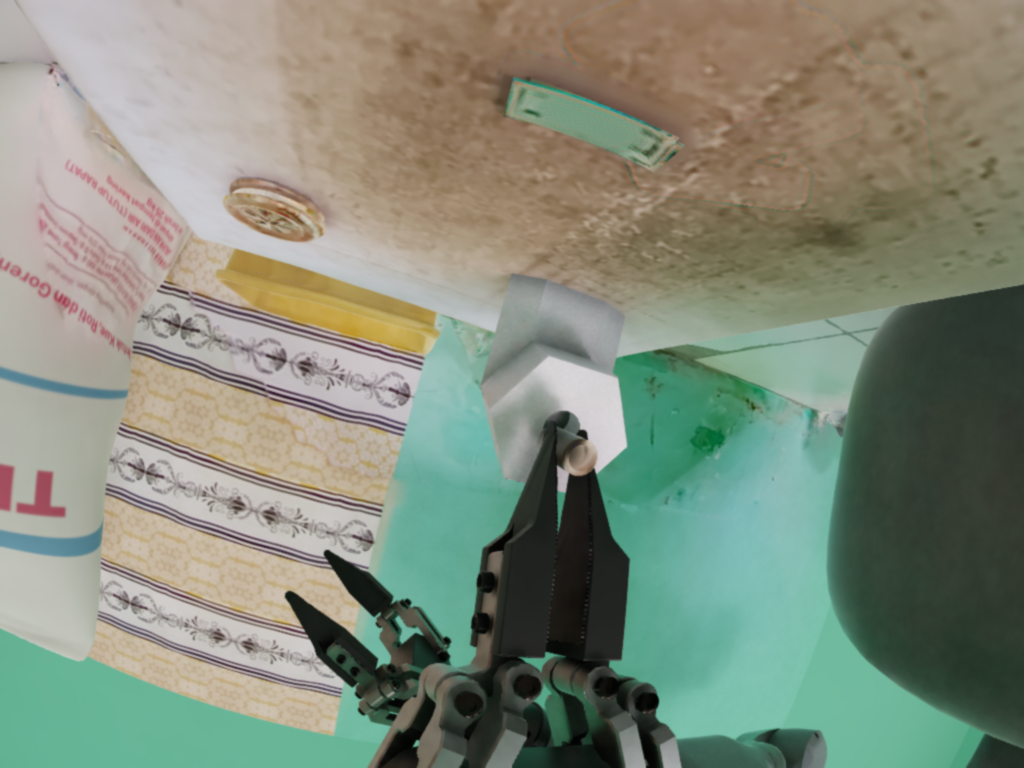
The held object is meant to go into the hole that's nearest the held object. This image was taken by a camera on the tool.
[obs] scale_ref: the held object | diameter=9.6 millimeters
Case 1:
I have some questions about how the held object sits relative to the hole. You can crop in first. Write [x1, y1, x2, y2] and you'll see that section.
[500, 390, 620, 510]
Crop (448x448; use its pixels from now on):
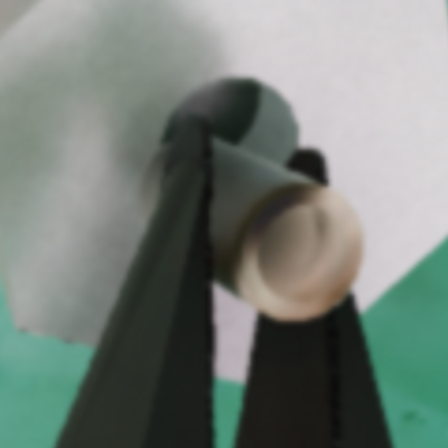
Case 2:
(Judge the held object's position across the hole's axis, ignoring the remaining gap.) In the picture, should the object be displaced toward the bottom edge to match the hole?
No
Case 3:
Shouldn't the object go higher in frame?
Yes
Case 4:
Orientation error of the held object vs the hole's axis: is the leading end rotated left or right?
Left
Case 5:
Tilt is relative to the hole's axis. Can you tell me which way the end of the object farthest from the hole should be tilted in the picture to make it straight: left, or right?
Left
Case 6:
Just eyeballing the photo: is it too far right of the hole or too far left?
It's too far left.
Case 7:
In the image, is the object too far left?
Yes
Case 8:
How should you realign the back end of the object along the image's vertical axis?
Tilt it down
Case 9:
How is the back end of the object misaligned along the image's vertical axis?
Tilted up
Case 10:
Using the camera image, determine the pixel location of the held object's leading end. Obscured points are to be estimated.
(191, 194)
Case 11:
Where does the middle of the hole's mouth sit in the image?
(231, 145)
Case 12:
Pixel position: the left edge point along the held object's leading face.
(133, 200)
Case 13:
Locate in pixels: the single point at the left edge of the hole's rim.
(160, 149)
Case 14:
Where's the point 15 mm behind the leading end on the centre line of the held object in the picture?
(270, 236)
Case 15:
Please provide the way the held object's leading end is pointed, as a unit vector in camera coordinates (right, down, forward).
[-0.29, -0.09, 0.95]
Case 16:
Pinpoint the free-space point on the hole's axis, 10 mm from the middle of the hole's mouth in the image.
(263, 187)
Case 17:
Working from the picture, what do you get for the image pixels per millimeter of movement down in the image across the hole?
11.8
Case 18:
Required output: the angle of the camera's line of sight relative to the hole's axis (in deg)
24
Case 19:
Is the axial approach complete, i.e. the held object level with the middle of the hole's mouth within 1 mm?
No
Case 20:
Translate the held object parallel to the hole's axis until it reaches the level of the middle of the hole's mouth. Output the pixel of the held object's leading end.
(173, 167)
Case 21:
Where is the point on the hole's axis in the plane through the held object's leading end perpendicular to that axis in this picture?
(251, 172)
